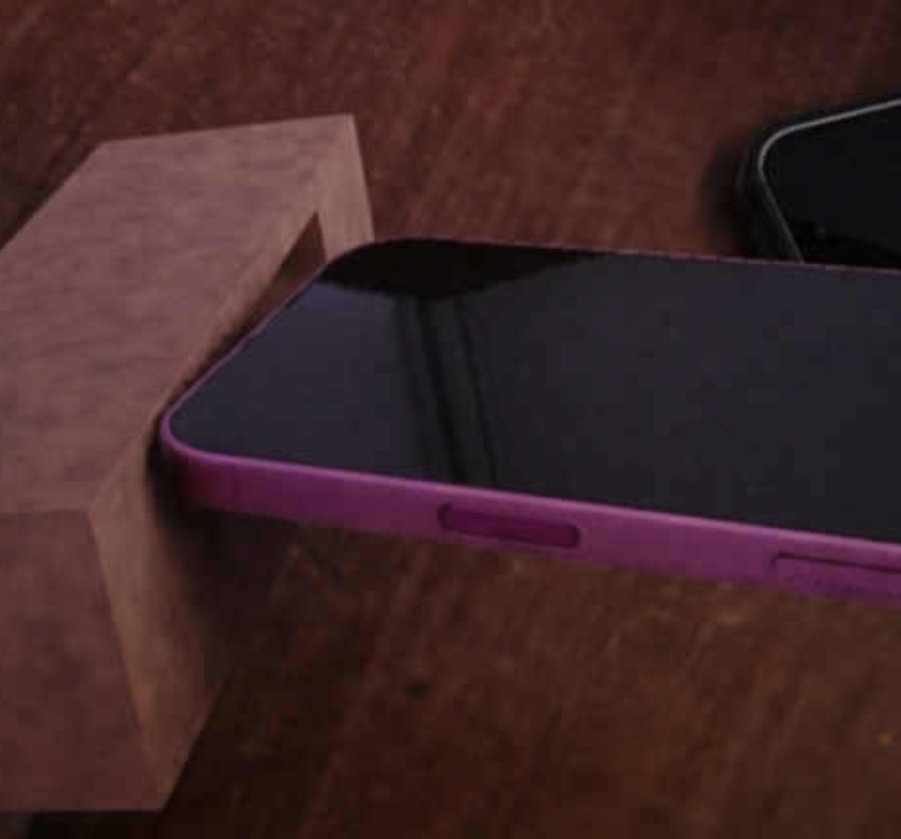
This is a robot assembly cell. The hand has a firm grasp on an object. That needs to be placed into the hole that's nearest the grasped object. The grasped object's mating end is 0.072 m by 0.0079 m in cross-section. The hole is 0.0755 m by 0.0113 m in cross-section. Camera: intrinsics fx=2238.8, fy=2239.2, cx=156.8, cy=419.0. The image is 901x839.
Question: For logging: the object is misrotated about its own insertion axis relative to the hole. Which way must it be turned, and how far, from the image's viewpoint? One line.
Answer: clockwise 2 degrees

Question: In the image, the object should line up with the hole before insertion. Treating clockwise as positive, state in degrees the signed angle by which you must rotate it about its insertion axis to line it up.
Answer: +2°

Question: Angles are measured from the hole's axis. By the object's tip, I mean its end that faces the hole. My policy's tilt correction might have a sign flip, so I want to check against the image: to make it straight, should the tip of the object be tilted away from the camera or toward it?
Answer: The tip should be tilted toward the camera.

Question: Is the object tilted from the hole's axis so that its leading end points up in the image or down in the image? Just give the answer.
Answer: Up

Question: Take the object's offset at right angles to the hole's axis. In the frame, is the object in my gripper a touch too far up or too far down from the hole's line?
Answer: down

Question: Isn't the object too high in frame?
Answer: No

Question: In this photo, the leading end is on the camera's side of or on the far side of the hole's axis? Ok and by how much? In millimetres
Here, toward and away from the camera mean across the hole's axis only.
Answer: Camera's side, 28 mm

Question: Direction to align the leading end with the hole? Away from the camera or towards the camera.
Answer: Away
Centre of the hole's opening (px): (268, 328)
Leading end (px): (253, 352)
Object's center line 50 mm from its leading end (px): (593, 389)
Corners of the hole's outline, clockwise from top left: (316, 207), (328, 270), (211, 471), (195, 398)
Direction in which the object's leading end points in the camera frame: [-0.86, -0.11, 0.50]
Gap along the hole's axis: 6 mm
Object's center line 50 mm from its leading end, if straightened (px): (610, 324)
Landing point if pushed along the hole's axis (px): (212, 355)
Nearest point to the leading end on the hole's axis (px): (306, 325)
